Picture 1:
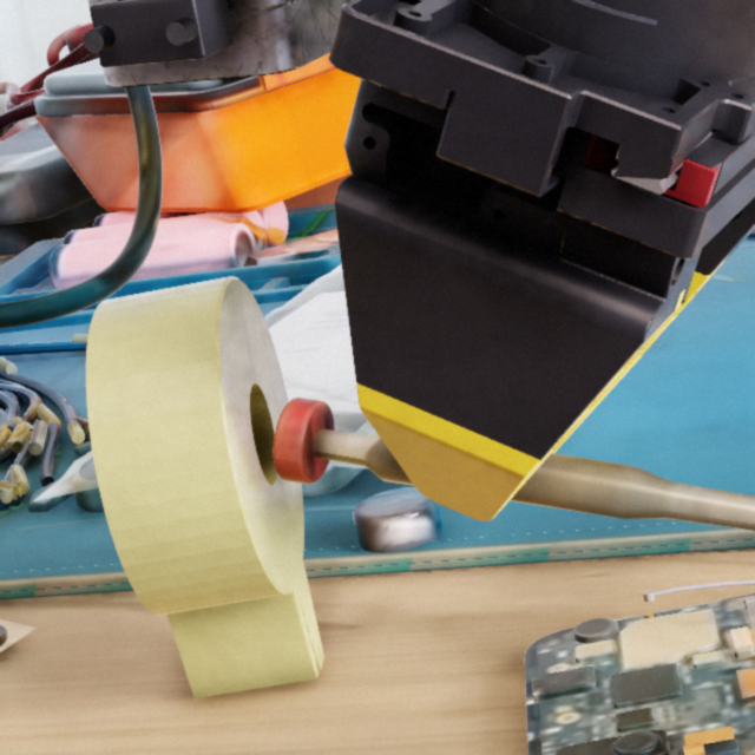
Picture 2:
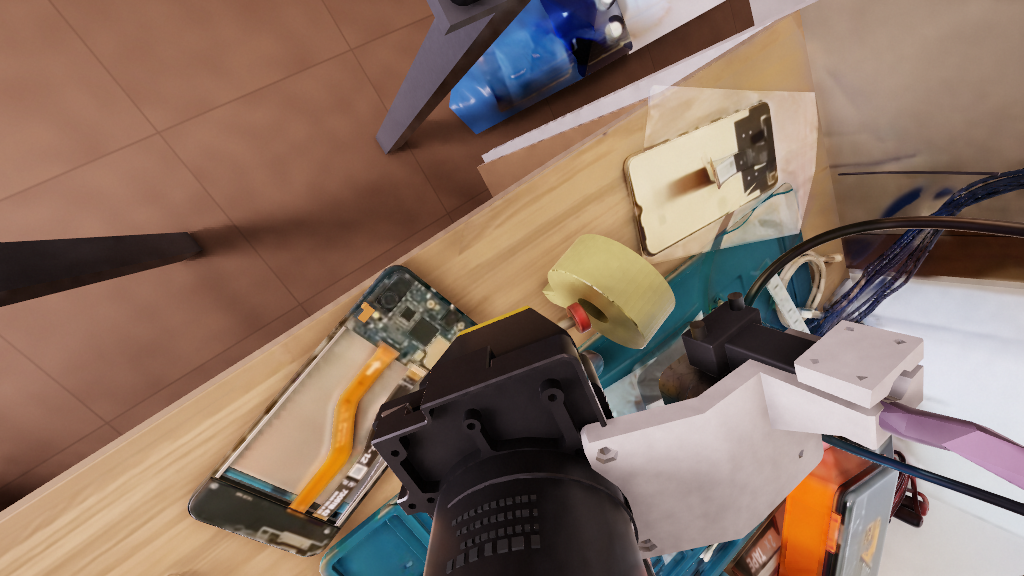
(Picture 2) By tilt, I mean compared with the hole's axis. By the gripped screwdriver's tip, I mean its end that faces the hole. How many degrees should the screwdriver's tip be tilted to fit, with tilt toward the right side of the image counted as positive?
-22°
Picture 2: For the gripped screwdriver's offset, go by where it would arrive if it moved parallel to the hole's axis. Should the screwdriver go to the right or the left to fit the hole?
It should go to the right.
